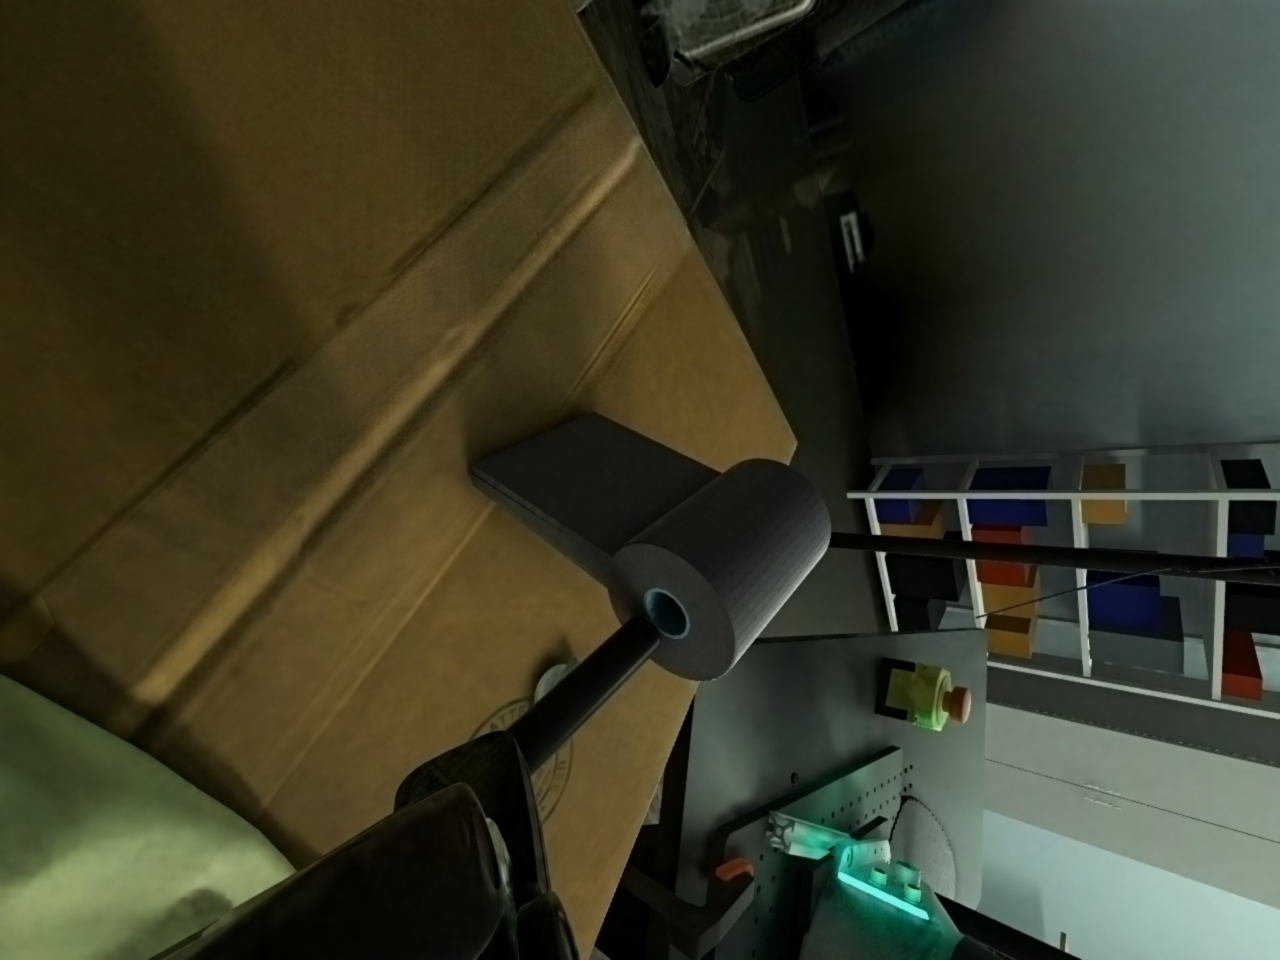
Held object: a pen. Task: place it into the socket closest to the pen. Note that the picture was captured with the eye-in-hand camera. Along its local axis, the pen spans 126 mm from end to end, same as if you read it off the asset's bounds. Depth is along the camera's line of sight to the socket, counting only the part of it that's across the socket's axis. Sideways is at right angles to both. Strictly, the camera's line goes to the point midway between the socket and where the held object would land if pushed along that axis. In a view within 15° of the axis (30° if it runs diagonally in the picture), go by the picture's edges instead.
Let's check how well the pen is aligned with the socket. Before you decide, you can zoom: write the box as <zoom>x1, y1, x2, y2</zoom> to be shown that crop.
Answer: <zoom>540, 570, 740, 770</zoom>
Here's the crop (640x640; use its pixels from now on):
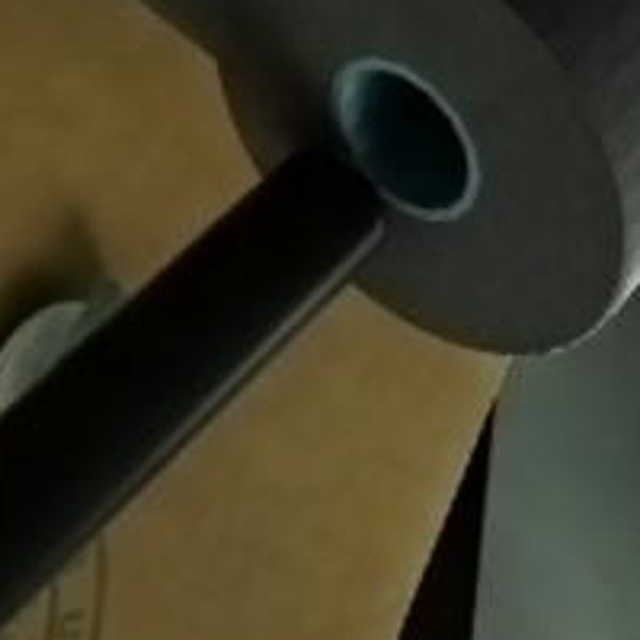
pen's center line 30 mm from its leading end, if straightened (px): [81, 441]
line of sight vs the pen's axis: 59.1 degrees
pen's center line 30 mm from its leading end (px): [75, 450]
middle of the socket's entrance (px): [402, 140]
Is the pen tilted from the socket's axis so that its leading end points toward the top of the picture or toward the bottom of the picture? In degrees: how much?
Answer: up, 0.3 degrees
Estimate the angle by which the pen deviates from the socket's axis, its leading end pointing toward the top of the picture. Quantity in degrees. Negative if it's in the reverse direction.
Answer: 0.3
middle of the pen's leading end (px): [347, 191]
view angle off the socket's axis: 53.2 degrees
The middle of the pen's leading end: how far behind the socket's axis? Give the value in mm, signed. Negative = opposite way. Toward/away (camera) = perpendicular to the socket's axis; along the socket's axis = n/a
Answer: 8.6
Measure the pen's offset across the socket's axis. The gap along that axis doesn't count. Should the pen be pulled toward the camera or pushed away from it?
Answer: pulled
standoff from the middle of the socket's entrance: 1.1 mm
